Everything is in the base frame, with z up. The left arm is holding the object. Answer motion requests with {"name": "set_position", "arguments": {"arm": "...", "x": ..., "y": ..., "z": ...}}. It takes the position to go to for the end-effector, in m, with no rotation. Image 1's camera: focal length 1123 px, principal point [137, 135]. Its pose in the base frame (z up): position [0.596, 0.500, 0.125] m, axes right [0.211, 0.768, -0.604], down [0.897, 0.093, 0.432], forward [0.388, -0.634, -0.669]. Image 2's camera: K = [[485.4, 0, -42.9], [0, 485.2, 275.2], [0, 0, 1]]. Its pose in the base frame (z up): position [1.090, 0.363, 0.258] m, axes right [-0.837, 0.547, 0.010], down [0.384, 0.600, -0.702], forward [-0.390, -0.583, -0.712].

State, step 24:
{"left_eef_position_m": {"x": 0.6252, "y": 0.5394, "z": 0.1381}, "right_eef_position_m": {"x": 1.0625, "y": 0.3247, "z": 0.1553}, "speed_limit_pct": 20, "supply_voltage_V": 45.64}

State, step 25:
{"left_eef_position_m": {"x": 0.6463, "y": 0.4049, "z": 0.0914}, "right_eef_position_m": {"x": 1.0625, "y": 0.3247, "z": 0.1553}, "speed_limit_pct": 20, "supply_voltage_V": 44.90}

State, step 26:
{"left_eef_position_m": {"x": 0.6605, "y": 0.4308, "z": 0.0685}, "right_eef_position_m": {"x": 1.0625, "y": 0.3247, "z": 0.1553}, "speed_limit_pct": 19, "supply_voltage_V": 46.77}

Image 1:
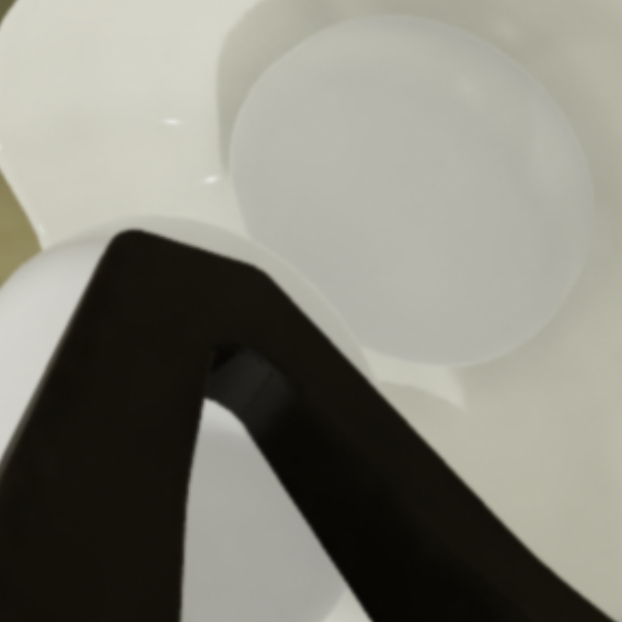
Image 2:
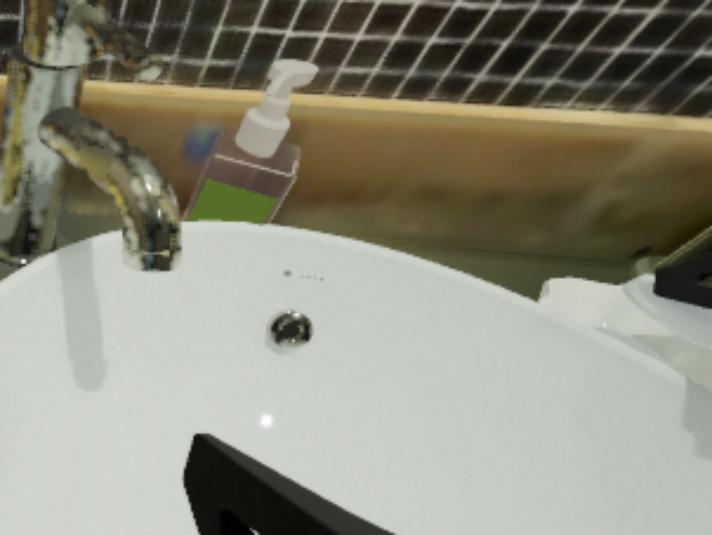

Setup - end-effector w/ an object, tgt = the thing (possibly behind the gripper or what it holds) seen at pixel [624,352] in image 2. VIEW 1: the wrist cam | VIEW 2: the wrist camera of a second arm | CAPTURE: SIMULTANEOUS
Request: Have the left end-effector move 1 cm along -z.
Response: {"name": "set_position", "arguments": {"arm": "left", "x": 0.6605, "y": 0.4308, "z": 0.0585}}
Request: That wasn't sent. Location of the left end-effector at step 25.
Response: {"x": 0.6463, "y": 0.4049, "z": 0.0914}
